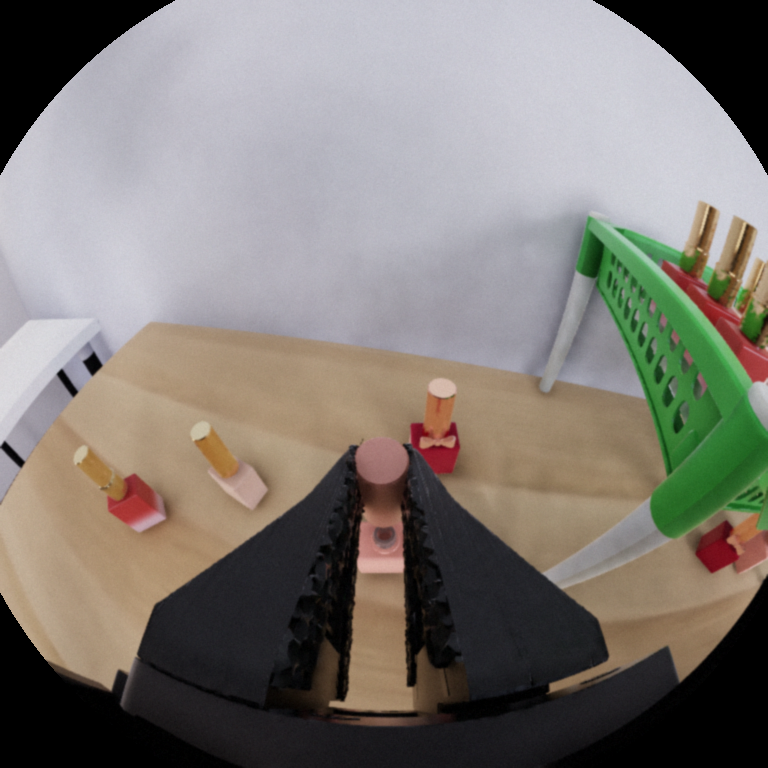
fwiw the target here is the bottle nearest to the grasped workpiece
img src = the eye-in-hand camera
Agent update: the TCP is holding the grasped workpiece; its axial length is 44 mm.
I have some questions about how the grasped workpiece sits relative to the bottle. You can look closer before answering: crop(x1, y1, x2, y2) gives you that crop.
crop(300, 430, 440, 570)
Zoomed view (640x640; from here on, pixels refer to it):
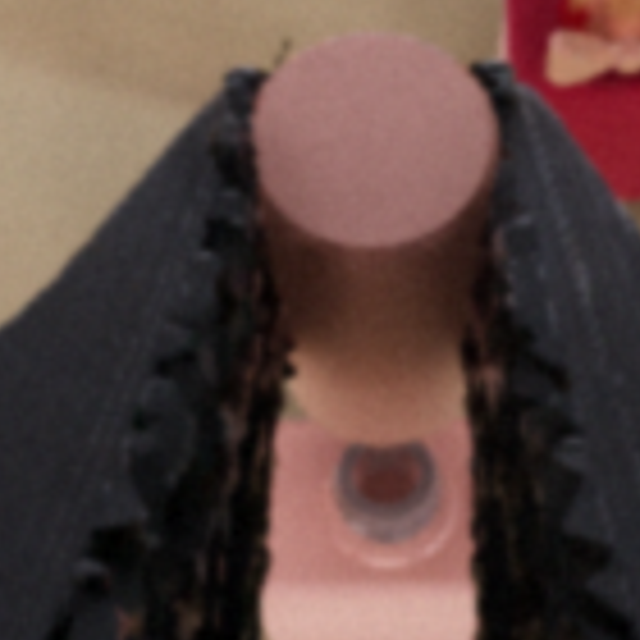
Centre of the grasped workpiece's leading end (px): (382, 352)
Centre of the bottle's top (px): (386, 474)
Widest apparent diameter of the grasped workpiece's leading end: 198 px
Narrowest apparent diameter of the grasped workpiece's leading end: 183 px
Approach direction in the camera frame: [0.03, 0.72, 0.69]
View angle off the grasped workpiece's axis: 17°
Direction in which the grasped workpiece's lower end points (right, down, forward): [0.01, 0.65, 0.76]
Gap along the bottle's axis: 25.9 mm
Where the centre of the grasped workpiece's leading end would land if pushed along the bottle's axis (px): (390, 446)
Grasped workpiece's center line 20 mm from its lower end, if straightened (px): (374, 250)
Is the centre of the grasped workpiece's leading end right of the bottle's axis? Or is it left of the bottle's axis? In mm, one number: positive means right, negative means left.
+0.7
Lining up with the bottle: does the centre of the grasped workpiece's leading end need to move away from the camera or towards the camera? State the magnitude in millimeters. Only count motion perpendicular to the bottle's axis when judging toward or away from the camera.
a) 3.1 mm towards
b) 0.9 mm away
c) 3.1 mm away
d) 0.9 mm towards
a
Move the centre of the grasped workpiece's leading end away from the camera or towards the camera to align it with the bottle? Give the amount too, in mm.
3.1 mm towards
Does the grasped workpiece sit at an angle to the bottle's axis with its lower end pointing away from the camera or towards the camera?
Away
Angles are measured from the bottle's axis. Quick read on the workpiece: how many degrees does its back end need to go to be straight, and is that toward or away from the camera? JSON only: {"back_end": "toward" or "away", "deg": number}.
{"back_end": "away", "deg": 6}
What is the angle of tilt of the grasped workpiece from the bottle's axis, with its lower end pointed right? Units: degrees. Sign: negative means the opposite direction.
0
